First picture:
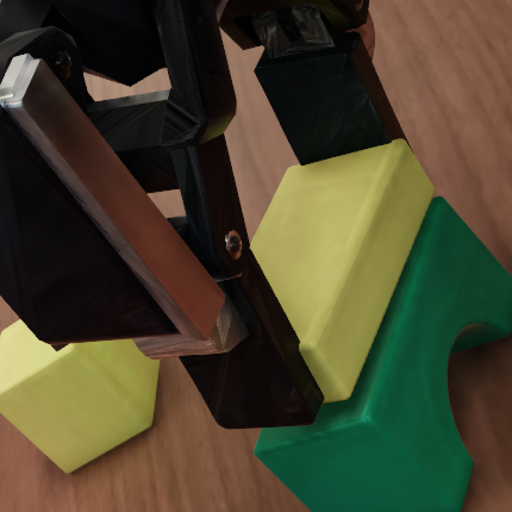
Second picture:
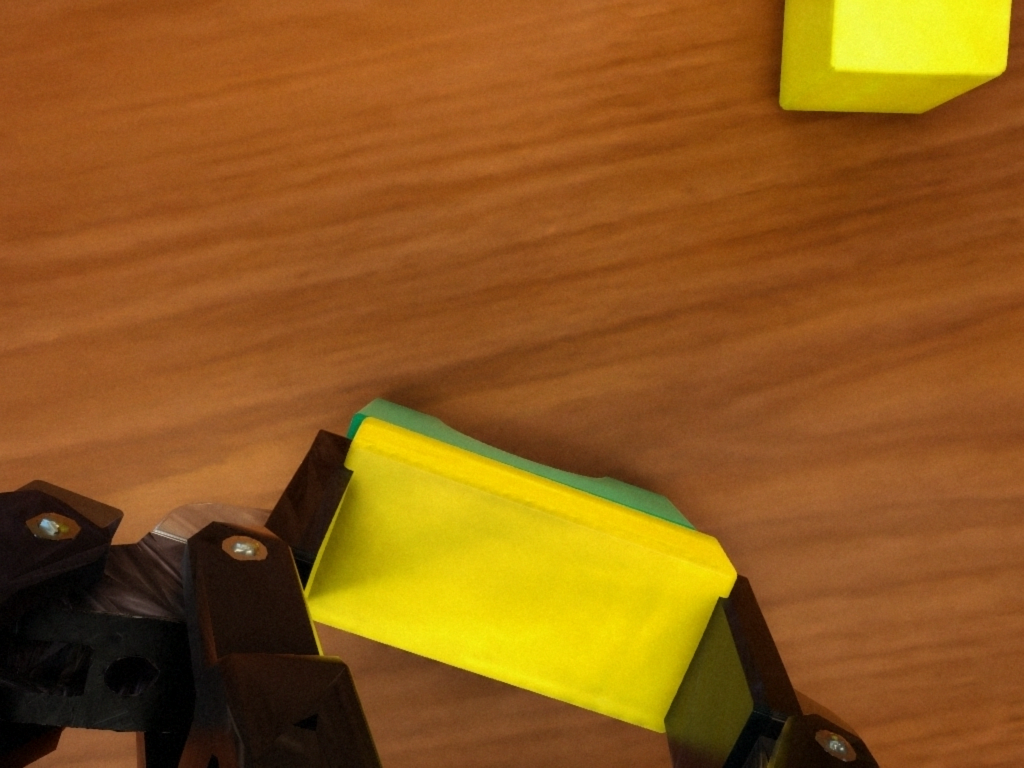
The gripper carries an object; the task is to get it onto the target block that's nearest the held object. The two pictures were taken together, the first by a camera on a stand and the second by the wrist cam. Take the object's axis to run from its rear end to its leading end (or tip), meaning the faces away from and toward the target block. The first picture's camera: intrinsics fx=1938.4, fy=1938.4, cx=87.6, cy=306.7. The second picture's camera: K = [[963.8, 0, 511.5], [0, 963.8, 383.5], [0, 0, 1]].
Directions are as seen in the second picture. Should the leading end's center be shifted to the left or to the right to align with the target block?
left
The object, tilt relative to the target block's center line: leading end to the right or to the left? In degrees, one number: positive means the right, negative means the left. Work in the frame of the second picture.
-1
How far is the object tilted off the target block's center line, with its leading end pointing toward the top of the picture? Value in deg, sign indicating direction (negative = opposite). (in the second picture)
8
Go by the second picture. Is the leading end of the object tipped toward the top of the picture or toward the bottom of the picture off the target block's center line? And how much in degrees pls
8° up
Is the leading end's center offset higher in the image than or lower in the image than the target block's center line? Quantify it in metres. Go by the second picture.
0.0006 m higher
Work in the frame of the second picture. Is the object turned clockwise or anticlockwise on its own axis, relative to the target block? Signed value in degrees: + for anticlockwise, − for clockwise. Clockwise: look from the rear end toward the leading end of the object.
-1
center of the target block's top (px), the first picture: (348, 319)
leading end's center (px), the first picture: (334, 302)
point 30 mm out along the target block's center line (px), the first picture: (253, 218)
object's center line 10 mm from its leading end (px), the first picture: (310, 266)
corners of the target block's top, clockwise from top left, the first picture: (330, 234), (443, 190), (369, 419), (248, 454)
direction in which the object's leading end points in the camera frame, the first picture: [0.54, 0.71, 0.45]
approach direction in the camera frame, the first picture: [0.65, 0.65, 0.40]
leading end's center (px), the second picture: (514, 555)
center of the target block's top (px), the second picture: (499, 554)
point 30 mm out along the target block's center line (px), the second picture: (501, 609)
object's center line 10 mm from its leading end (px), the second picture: (515, 581)
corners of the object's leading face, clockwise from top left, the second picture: (365, 412), (718, 536), (651, 688), (308, 575)
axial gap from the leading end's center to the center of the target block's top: 0.0035 m
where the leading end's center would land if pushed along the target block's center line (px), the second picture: (513, 550)
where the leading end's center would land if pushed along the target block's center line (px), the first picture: (345, 314)
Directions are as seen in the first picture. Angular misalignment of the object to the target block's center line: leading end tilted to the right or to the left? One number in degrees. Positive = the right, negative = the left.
-8
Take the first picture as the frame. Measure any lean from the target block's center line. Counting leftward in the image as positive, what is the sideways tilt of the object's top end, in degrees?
-8°
